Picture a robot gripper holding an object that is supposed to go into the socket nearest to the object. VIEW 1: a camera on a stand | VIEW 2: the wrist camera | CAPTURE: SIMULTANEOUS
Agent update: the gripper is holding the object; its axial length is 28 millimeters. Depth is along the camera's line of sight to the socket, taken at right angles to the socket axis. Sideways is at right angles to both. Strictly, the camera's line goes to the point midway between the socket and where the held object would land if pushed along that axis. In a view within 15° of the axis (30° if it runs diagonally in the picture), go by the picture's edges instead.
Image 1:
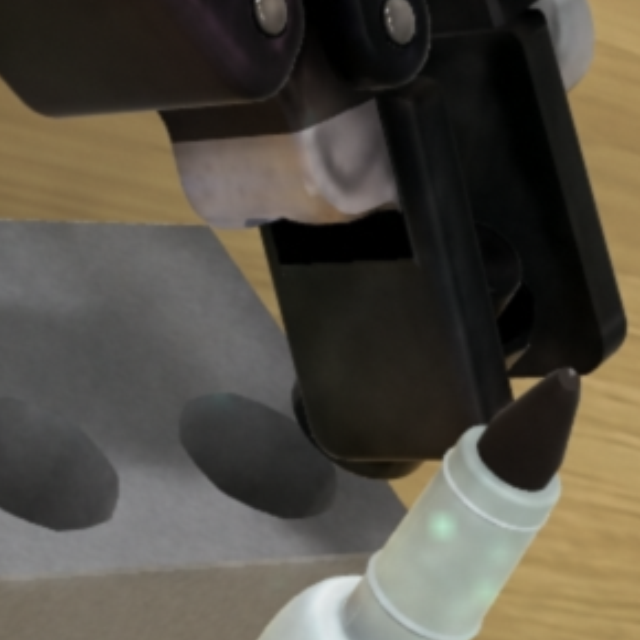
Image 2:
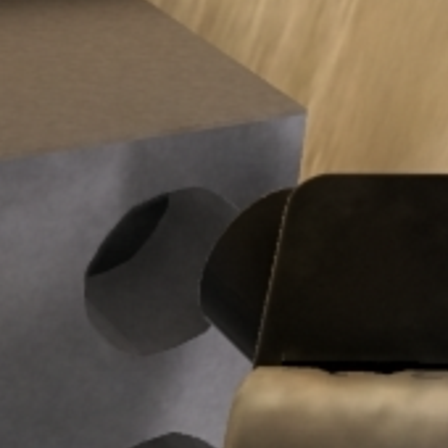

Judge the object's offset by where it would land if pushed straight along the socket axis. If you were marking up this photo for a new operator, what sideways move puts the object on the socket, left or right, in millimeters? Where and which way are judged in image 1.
Left, 7.0 mm

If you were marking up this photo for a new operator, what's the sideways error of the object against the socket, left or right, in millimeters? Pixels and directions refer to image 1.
Right, 7.0 mm

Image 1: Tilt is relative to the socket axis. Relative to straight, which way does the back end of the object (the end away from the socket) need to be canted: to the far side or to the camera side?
Far side

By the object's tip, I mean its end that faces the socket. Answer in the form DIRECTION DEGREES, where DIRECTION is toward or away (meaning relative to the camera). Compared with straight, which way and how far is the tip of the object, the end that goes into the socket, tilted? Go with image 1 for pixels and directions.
away 11

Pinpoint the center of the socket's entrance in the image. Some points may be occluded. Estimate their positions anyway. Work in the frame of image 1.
[258, 455]

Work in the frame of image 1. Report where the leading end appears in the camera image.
[359, 419]

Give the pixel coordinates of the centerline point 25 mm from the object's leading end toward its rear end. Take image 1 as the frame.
[468, 271]

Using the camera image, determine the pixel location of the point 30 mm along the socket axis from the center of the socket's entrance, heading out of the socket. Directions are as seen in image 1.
[389, 246]

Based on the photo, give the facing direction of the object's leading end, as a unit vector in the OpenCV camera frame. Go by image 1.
[-0.42, 0.62, 0.66]

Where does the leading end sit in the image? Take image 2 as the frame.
[263, 257]

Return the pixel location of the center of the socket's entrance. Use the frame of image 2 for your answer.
[169, 273]

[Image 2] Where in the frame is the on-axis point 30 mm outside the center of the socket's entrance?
[340, 429]

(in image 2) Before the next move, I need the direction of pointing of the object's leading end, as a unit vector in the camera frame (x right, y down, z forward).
[-0.70, -0.49, 0.52]

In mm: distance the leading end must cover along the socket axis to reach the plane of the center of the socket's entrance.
9.5 mm

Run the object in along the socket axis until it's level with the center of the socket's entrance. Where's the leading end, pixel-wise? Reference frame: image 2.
[212, 215]

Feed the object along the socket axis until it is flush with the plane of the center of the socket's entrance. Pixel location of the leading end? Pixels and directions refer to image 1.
[318, 482]

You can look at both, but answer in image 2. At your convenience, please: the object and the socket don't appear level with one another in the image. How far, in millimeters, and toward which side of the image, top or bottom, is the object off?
Toward the top, 7.2 mm
